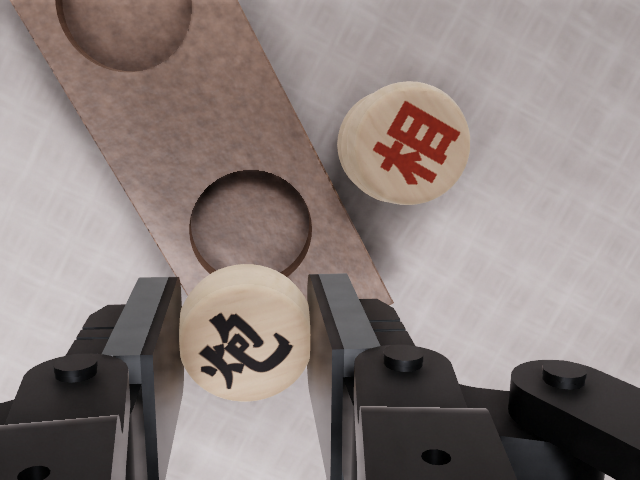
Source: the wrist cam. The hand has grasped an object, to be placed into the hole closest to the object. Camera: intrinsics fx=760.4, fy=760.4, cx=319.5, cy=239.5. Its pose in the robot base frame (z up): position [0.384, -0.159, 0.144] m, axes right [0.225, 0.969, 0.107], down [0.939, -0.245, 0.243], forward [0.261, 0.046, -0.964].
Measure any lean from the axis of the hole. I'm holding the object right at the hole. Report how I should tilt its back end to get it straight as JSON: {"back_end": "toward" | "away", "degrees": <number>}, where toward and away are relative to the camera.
{"back_end": "toward", "degrees": 8}
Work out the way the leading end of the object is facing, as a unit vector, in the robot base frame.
[-0.13, 0.04, -0.99]
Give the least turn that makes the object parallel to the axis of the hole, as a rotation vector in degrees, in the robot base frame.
[-3, -8, 0]
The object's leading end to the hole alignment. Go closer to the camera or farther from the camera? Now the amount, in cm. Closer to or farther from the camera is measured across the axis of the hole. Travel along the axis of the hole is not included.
1.01 cm closer
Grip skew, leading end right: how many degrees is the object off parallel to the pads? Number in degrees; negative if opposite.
0
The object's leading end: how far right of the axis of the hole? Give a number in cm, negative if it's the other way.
-0.21
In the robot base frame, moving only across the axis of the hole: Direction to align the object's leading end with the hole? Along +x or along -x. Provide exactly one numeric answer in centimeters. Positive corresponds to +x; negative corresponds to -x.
-0.95
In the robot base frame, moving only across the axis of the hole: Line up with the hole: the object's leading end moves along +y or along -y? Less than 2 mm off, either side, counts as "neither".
+y
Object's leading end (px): [246, 318]
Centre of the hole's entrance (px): [251, 230]
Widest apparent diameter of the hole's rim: 123 px
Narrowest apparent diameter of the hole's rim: 118 px
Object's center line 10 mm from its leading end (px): [246, 345]
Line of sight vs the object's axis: 28 degrees
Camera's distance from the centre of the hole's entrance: 16.7 cm
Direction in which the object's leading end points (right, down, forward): [-0.09, -0.38, 0.92]
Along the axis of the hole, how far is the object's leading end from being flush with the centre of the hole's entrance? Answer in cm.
Can't tell exactly when looking along the axis: probably 1.80 to 3.60 cm. A side view would settle it.
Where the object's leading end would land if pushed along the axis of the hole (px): [244, 275]
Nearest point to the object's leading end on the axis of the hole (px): [254, 266]
